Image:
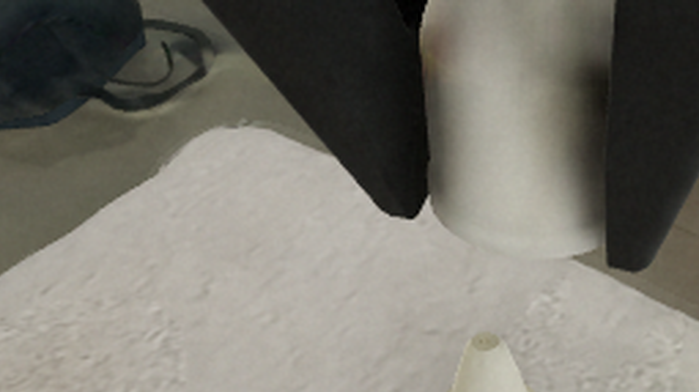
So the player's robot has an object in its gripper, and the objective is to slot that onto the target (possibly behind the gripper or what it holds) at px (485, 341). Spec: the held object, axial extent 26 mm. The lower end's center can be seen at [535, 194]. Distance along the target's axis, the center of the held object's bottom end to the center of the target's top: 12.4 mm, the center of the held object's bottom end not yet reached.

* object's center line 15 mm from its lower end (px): [539, 21]
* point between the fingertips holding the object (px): [531, 198]
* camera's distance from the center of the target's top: 8.3 cm
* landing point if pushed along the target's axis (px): [532, 304]
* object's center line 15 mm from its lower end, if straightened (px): [540, 18]

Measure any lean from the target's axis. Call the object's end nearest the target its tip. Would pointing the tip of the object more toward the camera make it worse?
No

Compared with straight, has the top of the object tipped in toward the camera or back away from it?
It has tipped 2 degrees in toward the camera.

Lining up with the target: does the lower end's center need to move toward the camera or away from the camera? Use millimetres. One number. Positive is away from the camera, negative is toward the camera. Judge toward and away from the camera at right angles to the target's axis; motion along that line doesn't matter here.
-5.8

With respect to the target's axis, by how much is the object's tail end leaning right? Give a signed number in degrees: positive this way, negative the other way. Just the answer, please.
0
